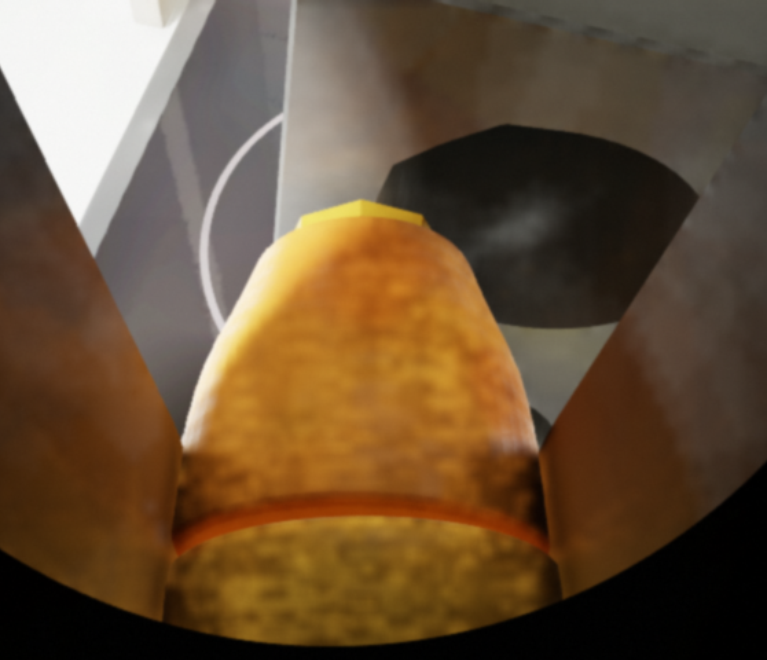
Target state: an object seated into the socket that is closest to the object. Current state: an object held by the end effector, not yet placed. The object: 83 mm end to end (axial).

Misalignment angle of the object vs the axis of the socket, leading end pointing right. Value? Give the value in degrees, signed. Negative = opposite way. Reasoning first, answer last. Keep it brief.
Leading end at (363, 250)
30 mm back along its center line: (358, 490)
If it were straight, that would be at (313, 491)
The difference has a component of 44.6 px right
At about 9.87 px/mm, that's 44.6 / 9.87 = 4.5 mm
Its back end leans asin(4.5 / 30) = 9° that way, so its leading end points left
=> -9
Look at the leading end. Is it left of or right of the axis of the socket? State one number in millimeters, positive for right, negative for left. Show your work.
Leading end at (363, 250), socket at (535, 241)
Gap along the axis ≈ 2.7 mm
Pushed straight in, it lands at (367, 231)
Its miss has a component of 167.3 px left
Scale that way ≈ 8.6 px/mm
Offset = 167.3 / 8.6 = 19.5 mm
=> -19.5
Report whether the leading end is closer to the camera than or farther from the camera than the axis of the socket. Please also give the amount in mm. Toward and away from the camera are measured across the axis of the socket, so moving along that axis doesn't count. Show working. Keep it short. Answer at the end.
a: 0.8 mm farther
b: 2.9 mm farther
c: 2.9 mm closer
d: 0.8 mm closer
Leading end at (363, 250), socket at (535, 241)
Gap along the axis ≈ 2.7 mm
Pushed straight in, it lands at (367, 231)
Its miss has a component of 14.5 px farther from the camera
Scale that way ≈ 4.99 px/mm
Offset = 14.5 / 4.99 = 2.9 mm
=> b
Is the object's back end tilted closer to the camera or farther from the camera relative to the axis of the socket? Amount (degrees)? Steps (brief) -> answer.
If it were straight, the object would be seen about 56° from end-on
It's seen about 53° from end-on
Its back end leans 56 - 53 = 3° closer to the camera, so its leading end points farther from the camera
=> Closer, 3°
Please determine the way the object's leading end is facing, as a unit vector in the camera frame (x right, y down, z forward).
[0.01, -0.85, 0.53]
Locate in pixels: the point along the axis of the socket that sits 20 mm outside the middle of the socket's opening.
(519, 397)
